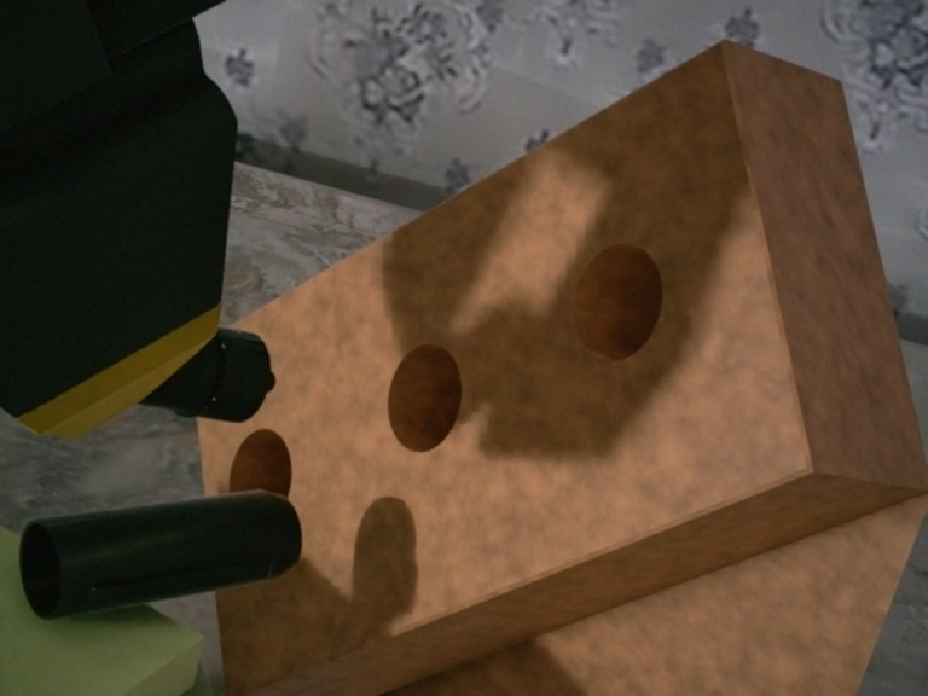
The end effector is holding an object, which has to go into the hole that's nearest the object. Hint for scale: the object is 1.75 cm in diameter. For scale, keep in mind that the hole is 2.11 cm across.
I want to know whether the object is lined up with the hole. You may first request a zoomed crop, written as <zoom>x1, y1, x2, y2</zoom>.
<zoom>70, 180, 470, 580</zoom>
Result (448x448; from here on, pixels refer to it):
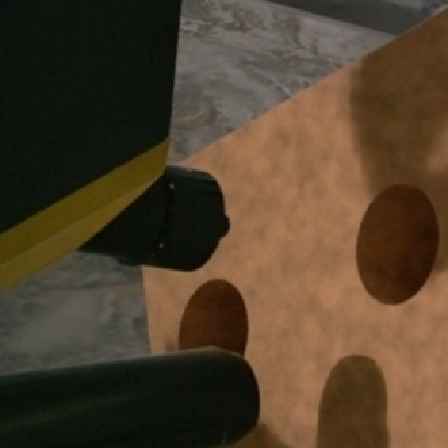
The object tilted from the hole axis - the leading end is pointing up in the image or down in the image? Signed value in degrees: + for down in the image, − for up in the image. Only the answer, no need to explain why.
1
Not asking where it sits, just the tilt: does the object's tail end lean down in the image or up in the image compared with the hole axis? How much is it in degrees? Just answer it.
Up, 1°
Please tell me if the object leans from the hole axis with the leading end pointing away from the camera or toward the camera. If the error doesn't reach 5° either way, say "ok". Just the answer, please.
ok
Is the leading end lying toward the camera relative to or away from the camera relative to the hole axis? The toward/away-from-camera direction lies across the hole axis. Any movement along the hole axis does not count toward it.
Away
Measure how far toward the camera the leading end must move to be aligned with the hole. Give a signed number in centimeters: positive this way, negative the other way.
0.07
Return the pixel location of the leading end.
[227, 226]
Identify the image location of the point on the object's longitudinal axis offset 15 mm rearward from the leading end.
[153, 213]
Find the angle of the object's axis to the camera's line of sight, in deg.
52°
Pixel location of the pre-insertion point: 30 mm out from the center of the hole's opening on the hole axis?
[260, 221]
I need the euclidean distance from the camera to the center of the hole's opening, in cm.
41.8 cm
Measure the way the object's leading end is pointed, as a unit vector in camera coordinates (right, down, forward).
[0.72, 0.15, 0.67]
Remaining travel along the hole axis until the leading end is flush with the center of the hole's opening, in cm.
3.60 cm
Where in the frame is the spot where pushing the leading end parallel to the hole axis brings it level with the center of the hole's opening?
[392, 253]
